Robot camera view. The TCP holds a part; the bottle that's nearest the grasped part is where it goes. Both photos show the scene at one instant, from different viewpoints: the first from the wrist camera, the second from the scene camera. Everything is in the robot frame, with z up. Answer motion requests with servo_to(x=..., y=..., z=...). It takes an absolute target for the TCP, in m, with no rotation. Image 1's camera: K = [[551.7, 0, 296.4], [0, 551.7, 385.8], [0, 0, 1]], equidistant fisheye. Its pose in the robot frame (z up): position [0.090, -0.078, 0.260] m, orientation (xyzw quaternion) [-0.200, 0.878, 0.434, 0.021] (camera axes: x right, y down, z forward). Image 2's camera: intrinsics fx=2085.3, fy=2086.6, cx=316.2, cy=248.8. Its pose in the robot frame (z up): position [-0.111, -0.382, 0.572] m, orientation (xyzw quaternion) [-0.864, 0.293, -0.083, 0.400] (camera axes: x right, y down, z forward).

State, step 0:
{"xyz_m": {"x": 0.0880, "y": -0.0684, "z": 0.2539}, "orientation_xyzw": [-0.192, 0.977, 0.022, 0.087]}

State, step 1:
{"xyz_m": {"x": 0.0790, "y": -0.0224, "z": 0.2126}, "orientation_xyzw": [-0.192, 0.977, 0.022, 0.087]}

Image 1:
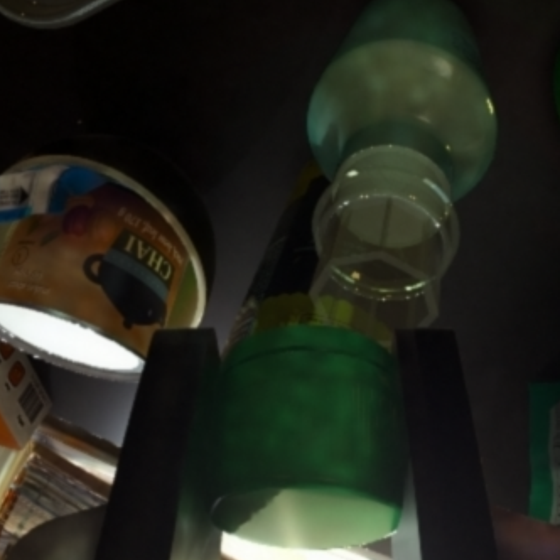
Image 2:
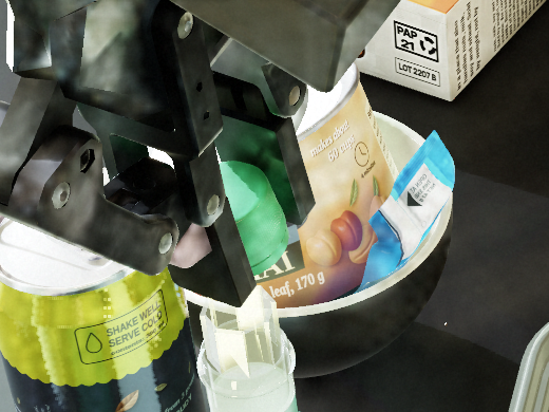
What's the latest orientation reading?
[-0.192, 0.977, 0.022, 0.087]

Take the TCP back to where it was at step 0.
servo_to(x=0.0880, y=-0.0684, z=0.2539)
